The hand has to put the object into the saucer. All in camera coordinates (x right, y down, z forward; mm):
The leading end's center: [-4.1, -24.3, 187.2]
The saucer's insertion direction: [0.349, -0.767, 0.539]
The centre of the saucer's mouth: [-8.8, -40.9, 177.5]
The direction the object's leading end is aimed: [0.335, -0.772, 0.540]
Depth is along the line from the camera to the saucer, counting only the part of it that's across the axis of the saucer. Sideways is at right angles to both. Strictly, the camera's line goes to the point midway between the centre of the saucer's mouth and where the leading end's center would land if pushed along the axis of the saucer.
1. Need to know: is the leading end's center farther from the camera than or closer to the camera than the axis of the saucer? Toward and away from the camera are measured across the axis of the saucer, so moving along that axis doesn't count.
farther
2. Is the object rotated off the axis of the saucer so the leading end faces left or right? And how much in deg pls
left, 1°
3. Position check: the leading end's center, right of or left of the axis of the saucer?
right
